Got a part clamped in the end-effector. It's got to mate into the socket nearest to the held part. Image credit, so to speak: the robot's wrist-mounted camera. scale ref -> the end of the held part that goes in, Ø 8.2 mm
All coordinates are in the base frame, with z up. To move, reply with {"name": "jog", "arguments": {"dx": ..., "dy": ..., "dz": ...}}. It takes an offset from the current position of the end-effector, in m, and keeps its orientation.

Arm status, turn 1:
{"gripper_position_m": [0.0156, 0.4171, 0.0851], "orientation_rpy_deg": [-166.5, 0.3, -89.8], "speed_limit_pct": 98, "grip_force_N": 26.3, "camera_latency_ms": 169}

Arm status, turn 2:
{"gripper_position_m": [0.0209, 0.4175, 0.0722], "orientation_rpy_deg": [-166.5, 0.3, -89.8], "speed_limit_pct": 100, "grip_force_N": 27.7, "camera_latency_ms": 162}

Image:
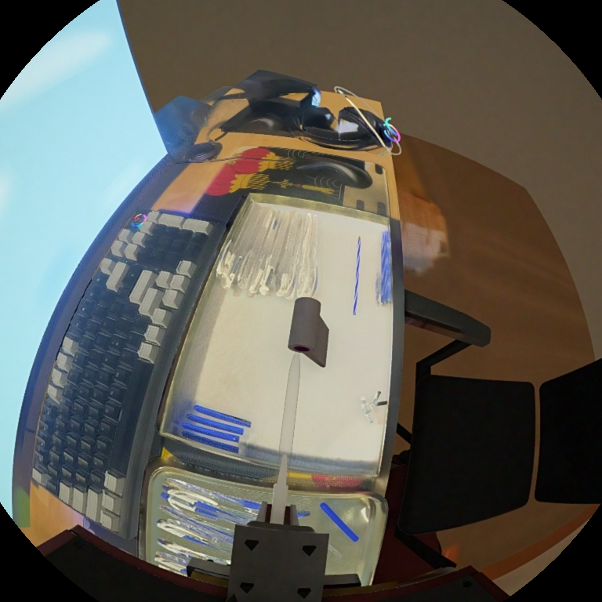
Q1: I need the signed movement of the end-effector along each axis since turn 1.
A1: [0.0053, 0.0004, -0.0129]
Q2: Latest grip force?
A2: 27.7 N
